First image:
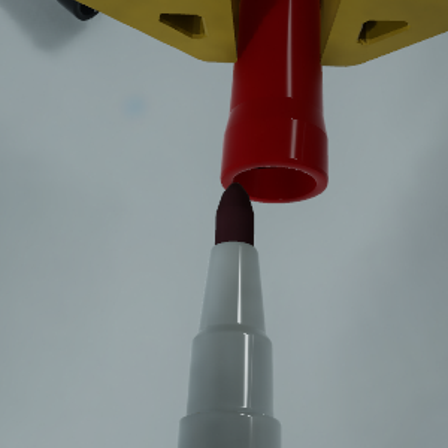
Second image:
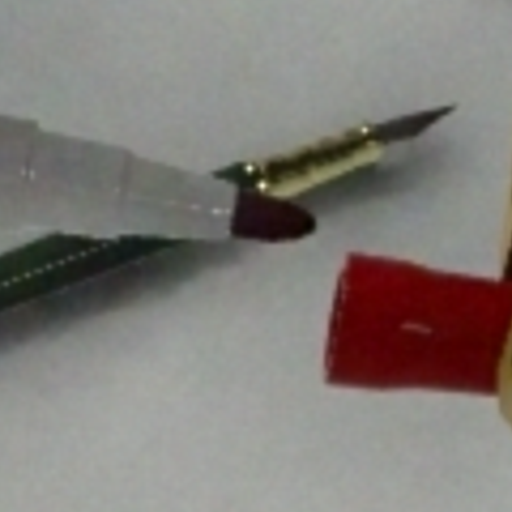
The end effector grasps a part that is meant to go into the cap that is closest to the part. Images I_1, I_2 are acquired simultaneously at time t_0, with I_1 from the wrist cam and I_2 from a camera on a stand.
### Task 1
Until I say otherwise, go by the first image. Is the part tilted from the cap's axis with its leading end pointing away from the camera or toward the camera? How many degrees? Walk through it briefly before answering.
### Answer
Leading end at [235, 184]
20 mm back along its center line: [231, 344]
If it were straight, that would be at [228, 348]
The difference has a component of 3.8 px toward the camera
At about 1.87 px/mm, that's 3.8 / 1.87 = 2.0 mm
Its rear end leans asin(2.0 / 20) = 6° that way, so its leading end points away from the camera
Answer: Away, 6°

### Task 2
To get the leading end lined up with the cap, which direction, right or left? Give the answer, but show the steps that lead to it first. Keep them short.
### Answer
Leading end at [235, 184], cap at [274, 184]
Gap along the axis ≈ 3.5 mm
Pushed straight in, it lands at [236, 156]
Its miss has a component of 38.2 px left
Scale that way ≈ 8.08 px/mm
Offset = 38.2 / 8.08 = 4.7 mm
Answer: Right

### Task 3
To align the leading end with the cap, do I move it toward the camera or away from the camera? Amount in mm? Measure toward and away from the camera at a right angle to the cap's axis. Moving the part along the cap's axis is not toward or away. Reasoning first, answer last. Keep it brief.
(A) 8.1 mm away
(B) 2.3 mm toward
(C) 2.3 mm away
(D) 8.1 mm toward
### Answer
The first image: leading end at [235, 184], cap at [274, 184]
The second image: leading end at [316, 227], cap at [334, 319]
Let g be the gap along the axis, d the offset away from the first image's camera, and s the offset to the right in the first image
s ≈ -4.7 mm
In the first image it looks 0.1 mm out along the axis: 0.92 g + 0.38 d + 0.01 s = 0.1
In the second image it looks -8.8 mm across the axis (down is positive): 0.63 d + 0.78 s = -8.8
Solving: g = 3.5 mm, d = -8.1 mm
Answer: A

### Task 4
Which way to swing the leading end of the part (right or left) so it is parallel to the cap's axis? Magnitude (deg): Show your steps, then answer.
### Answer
Leading end at [235, 184]
20 mm back along its center line: [231, 344]
If it were straight, that would be at [228, 348]
The difference has a component of 4.0 px right
At about 8.8 px/mm, that's 4.0 / 8.8 = 0.5 mm
Its rear end leans asin(0.5 / 20) = 1° that way, so its leading end points left
Answer: Right, 1°
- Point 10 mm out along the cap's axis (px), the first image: [271, 259]
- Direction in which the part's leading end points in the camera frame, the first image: [0.02, -0.96, 0.28]
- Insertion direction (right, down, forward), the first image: [0.04, -0.98, 0.19]
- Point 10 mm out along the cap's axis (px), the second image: [237, 306]
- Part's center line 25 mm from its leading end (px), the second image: [70, 185]
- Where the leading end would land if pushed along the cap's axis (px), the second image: [351, 231]
